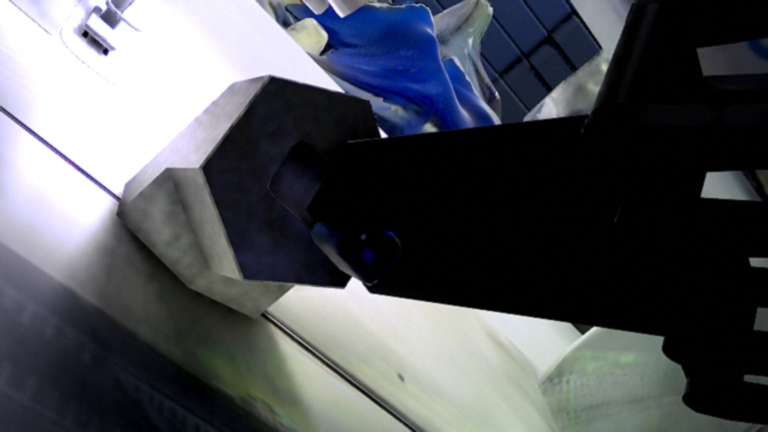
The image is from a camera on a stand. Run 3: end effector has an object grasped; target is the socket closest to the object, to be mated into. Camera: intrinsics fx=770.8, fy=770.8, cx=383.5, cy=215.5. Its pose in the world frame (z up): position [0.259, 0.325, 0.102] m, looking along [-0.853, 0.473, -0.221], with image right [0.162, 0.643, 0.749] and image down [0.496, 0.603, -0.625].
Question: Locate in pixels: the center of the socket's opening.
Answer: (309,186)
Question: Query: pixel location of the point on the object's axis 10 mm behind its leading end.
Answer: (362,244)
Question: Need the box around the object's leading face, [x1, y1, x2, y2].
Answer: [304, 192, 379, 275]
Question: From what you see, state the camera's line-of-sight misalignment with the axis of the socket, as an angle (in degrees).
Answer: 28°
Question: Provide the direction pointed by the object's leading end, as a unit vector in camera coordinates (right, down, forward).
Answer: [-0.52, -0.21, 0.83]
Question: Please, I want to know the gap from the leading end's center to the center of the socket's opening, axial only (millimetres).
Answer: 13.8 mm
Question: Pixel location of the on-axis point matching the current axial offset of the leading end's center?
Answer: (336,187)
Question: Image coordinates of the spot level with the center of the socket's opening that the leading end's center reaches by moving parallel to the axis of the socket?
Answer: (316,230)
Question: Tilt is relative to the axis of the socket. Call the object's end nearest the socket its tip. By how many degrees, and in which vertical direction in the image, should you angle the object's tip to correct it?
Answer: 9° down
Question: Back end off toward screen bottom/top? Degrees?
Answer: Toward screen bottom, 9°
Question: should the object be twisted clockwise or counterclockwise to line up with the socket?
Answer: counterclockwise
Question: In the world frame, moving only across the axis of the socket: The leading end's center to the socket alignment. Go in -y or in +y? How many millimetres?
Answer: -y, 9.1 mm
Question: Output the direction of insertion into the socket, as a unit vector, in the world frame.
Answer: [-0.82, 0.00, -0.57]
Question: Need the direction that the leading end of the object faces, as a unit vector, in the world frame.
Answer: [-0.90, -0.07, -0.44]
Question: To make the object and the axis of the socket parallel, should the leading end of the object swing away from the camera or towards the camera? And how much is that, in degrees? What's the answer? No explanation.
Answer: towards, 1°
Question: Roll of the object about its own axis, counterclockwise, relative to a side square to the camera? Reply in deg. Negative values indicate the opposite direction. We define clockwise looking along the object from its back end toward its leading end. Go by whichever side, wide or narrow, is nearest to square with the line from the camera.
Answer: -19
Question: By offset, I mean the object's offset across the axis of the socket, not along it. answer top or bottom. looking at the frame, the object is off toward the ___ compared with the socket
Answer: bottom
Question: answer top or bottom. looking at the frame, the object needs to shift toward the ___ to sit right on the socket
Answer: top
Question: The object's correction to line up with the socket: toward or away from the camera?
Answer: Toward
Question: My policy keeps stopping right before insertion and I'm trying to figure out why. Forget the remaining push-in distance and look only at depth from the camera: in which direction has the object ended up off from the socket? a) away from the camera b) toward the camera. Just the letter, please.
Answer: a
